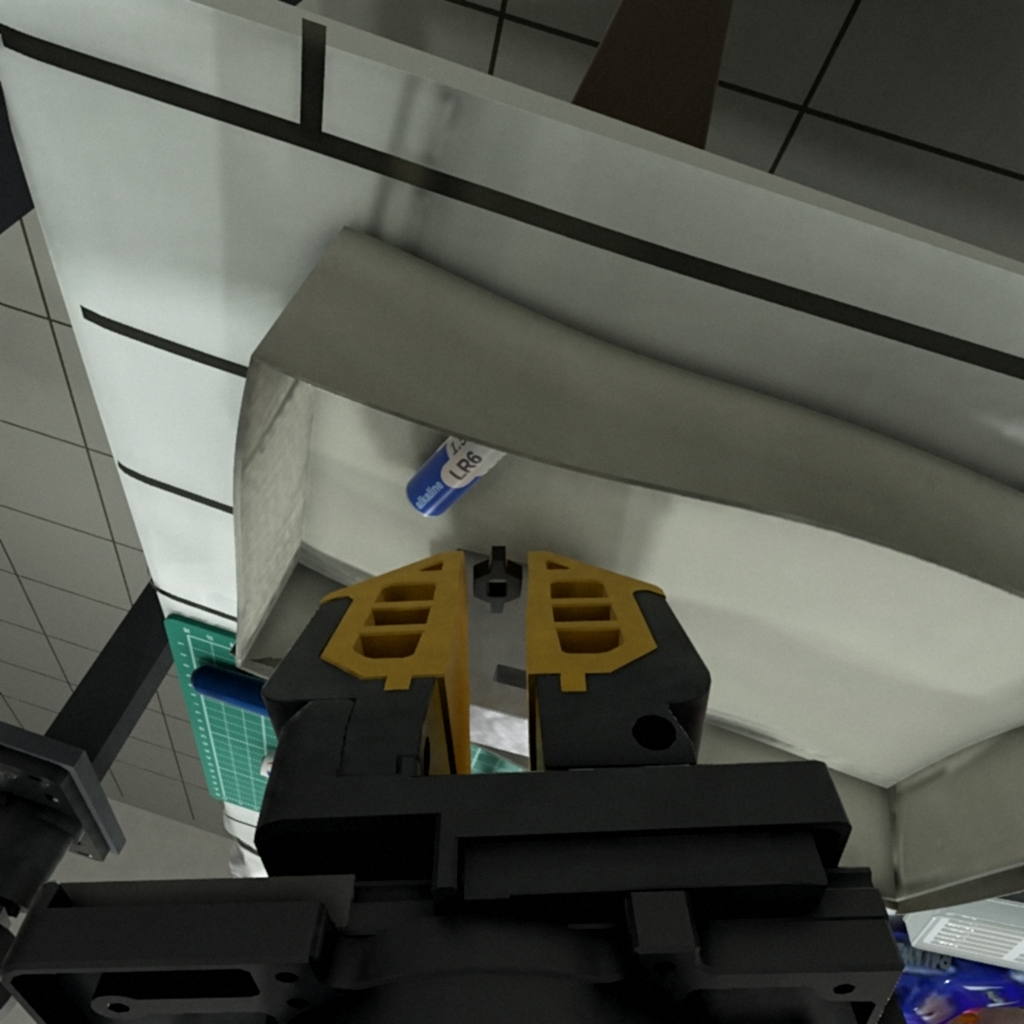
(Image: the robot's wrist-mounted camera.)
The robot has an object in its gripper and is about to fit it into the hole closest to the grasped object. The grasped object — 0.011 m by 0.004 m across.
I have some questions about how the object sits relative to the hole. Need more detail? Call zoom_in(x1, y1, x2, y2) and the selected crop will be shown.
zoom_in(380, 460, 650, 730)
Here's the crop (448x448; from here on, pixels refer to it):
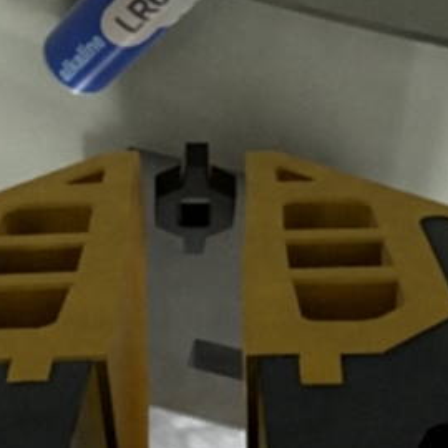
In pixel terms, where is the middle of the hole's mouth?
(227, 361)
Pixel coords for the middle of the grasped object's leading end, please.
(192, 243)
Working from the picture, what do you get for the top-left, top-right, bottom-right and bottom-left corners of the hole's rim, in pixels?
(194, 337), (269, 356), (261, 385), (186, 366)
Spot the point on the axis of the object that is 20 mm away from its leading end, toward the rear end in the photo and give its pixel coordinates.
(196, 169)
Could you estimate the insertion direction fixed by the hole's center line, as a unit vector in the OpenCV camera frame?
[-0.05, 0.65, 0.76]
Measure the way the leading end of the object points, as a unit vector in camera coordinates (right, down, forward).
[-0.04, 0.59, 0.81]
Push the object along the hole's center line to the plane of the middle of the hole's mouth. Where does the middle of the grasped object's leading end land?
(187, 346)
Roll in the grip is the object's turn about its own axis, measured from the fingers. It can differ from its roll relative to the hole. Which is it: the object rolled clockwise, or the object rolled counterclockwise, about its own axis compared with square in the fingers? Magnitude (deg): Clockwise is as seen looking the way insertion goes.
0°
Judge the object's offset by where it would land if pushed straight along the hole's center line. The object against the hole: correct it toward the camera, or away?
toward the camera
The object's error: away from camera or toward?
Away from the camera.
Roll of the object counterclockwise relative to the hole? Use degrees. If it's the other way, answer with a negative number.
+16
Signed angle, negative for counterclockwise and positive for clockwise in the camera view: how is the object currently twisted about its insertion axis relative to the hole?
-16°
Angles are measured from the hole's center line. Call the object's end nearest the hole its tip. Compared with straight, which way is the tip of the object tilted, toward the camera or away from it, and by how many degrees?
Away from the camera, 5°
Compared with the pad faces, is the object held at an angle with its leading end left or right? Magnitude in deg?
Left, 4°
